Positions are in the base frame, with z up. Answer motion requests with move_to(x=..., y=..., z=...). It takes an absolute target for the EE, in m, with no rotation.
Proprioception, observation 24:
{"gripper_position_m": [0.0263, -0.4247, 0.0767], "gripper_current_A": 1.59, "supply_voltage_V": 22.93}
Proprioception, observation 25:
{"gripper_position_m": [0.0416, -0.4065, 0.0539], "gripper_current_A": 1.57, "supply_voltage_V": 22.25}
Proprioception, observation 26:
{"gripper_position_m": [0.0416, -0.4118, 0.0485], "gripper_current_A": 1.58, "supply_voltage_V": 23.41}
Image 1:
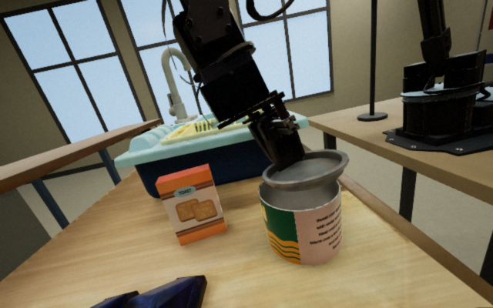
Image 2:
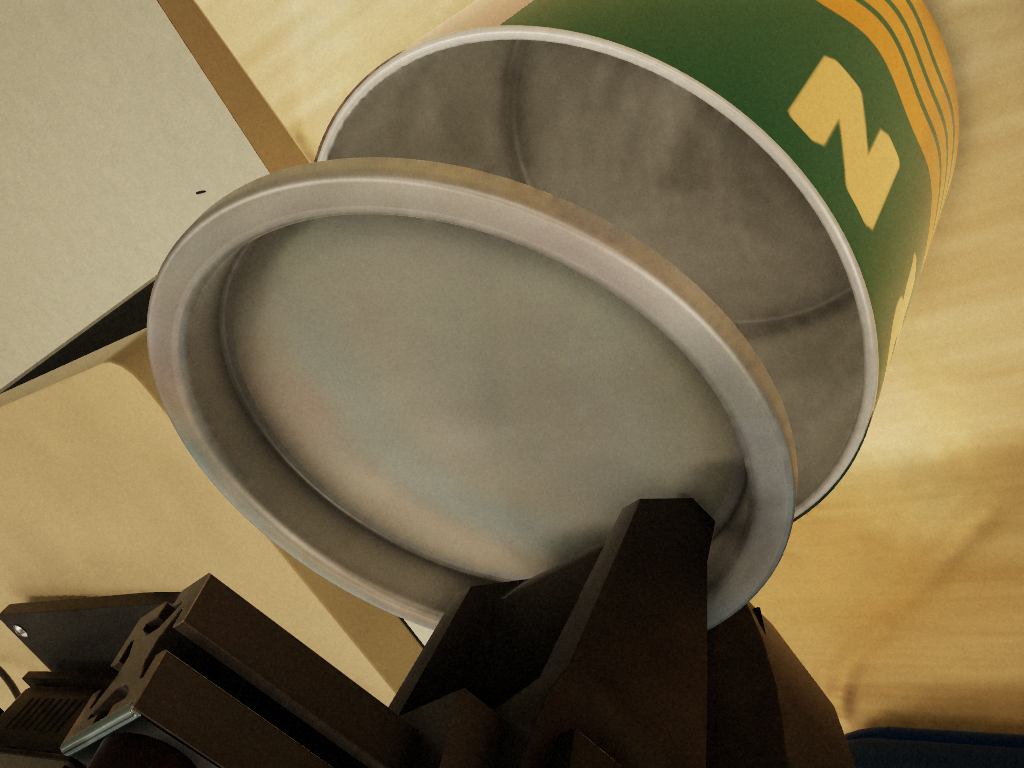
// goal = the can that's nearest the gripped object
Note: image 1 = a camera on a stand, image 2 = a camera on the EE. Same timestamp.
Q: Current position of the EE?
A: [0.0416, -0.4118, 0.0485]
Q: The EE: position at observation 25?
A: [0.0416, -0.4065, 0.0539]
